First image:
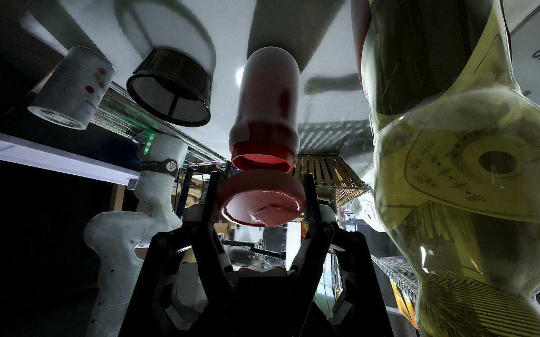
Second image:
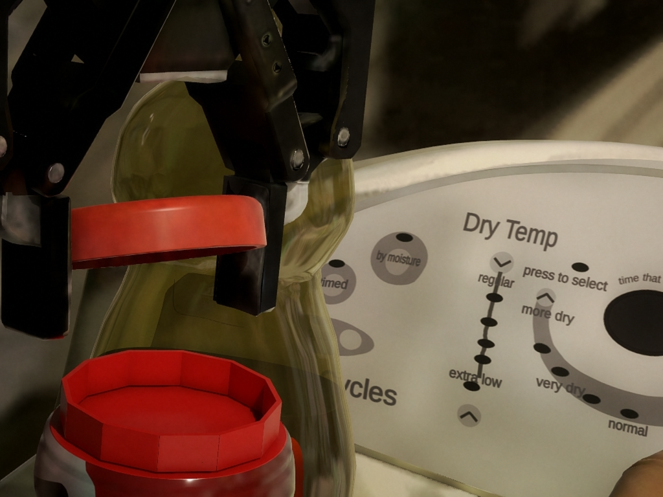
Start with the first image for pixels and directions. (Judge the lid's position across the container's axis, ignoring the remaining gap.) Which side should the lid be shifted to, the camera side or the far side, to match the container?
The far side, 18 mm.
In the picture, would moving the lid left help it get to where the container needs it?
Yes
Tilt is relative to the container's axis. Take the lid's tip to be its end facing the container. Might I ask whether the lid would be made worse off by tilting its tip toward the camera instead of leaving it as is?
No
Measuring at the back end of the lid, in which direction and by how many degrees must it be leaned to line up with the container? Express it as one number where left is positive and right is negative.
+5.3°
